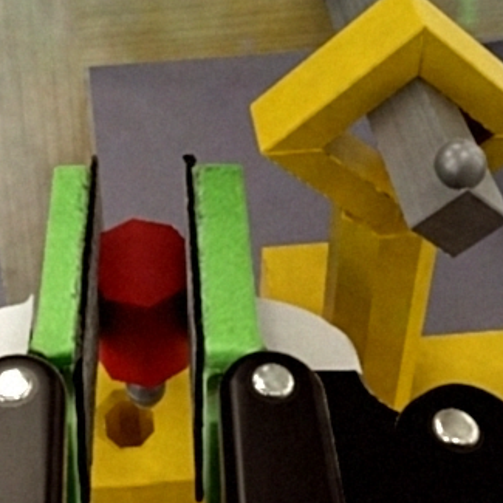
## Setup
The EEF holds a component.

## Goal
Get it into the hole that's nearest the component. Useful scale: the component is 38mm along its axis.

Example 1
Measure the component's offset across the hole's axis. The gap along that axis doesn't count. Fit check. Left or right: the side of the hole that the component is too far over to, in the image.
Right
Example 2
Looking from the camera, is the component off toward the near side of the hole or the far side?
Near side
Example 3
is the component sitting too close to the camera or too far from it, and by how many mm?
too close to the camera, 2.3 mm
